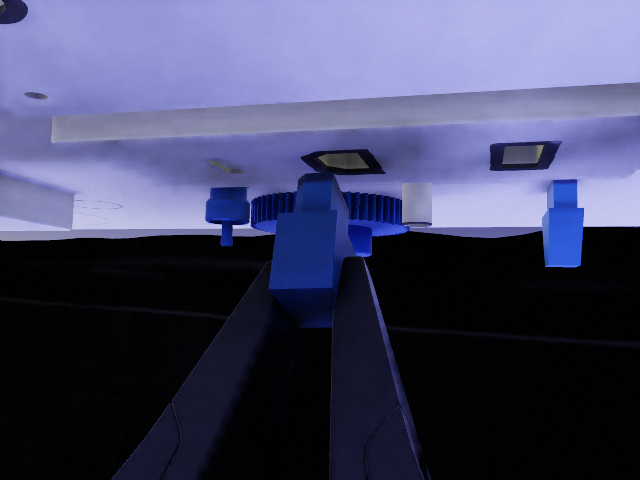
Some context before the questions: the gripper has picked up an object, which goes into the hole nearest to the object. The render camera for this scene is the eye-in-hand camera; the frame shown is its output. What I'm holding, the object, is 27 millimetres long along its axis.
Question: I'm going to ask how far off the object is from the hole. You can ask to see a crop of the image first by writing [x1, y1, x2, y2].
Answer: [220, 100, 470, 350]
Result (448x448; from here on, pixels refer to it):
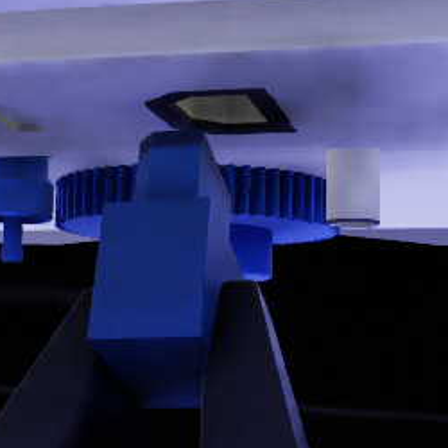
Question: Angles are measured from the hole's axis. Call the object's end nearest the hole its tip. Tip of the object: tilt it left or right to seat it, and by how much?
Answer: Left by 3°
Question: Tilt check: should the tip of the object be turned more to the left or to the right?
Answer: left
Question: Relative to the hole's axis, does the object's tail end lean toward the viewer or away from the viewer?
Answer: Toward
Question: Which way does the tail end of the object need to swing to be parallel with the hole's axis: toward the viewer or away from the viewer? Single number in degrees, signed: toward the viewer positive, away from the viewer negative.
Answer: -22
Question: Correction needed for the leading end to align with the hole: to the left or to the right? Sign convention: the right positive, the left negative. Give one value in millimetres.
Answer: 4.0
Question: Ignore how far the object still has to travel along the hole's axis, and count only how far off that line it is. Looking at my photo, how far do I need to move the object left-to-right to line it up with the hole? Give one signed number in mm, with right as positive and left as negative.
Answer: +4.0 mm
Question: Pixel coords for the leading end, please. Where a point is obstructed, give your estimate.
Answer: (185, 168)
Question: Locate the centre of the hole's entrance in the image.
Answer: (220, 114)
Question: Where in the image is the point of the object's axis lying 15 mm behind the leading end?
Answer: (176, 280)
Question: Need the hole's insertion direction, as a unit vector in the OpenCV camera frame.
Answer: [0.03, -0.99, 0.10]
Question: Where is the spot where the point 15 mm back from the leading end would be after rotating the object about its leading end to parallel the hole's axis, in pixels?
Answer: (182, 292)
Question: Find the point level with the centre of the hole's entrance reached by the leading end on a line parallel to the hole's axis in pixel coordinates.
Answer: (187, 113)
